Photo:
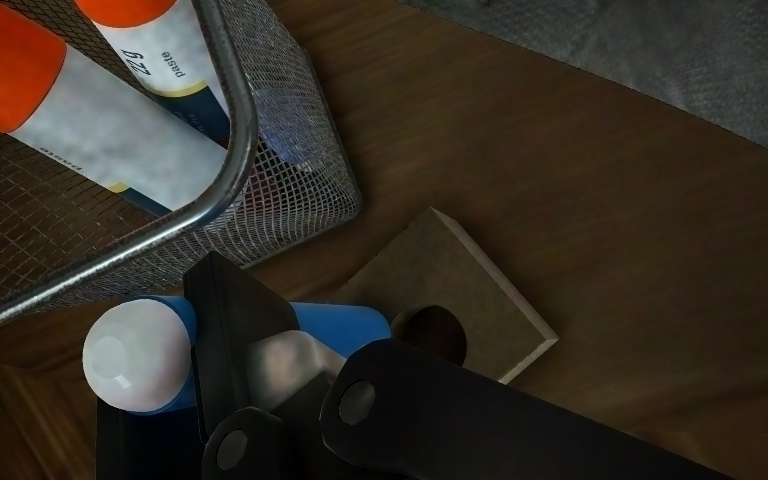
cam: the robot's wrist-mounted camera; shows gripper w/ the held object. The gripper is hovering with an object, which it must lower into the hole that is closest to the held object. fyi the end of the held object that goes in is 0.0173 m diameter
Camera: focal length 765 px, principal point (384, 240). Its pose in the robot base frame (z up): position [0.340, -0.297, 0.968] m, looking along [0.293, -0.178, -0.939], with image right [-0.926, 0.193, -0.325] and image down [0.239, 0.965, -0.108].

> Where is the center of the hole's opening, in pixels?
(425, 345)
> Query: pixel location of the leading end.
(362, 337)
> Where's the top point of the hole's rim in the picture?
(422, 303)
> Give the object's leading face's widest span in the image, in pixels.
63
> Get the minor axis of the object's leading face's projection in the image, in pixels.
59
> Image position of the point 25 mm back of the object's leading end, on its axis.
(326, 340)
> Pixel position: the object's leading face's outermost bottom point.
(363, 369)
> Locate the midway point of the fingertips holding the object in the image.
(199, 324)
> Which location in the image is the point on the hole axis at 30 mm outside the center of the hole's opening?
(390, 348)
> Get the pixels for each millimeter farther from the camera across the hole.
3.6
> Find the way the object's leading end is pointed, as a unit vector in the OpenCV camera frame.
[0.32, 0.09, 0.94]
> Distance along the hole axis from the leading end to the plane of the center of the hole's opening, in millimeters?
4 mm
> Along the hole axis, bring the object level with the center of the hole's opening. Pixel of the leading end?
(367, 337)
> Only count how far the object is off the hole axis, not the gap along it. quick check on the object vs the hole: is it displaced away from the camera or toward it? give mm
away from the camera, 17 mm
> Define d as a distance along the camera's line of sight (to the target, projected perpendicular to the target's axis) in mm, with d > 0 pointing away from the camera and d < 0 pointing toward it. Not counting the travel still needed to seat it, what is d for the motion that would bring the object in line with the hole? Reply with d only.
-17
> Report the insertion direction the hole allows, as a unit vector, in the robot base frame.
[0.00, 0.00, -1.00]
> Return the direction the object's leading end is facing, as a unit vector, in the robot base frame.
[0.01, -0.02, -1.00]
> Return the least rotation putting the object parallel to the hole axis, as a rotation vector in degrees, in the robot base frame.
[1, 0, 0]
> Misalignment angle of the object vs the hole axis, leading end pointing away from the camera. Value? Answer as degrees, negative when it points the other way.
0
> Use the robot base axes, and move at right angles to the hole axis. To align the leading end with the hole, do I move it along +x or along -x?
-x
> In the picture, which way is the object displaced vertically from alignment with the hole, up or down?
Up
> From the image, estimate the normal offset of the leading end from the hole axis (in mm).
17
